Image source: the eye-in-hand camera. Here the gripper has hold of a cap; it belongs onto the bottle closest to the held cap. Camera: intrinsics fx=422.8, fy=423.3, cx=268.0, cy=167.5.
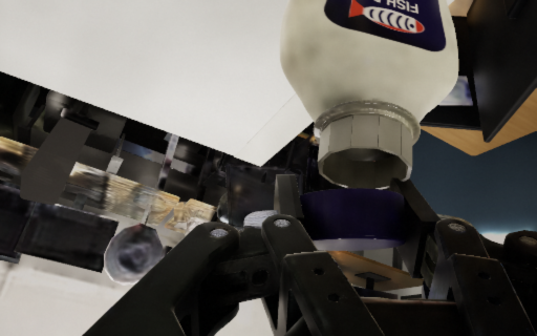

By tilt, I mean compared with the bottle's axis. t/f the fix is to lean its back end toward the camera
true
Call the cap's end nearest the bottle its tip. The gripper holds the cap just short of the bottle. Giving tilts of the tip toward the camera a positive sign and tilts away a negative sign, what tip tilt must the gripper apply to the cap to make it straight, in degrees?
-12°
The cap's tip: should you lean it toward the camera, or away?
away
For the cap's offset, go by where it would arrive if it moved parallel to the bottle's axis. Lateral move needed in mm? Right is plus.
5.6 mm
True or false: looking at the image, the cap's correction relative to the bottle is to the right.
True
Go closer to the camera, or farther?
Closer.
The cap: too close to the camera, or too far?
Too far
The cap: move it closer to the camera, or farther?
Closer
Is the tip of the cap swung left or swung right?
It's swung left.
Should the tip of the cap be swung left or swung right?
It should be swung right.
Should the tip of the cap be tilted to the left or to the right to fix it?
The tip should be tilted to the right.
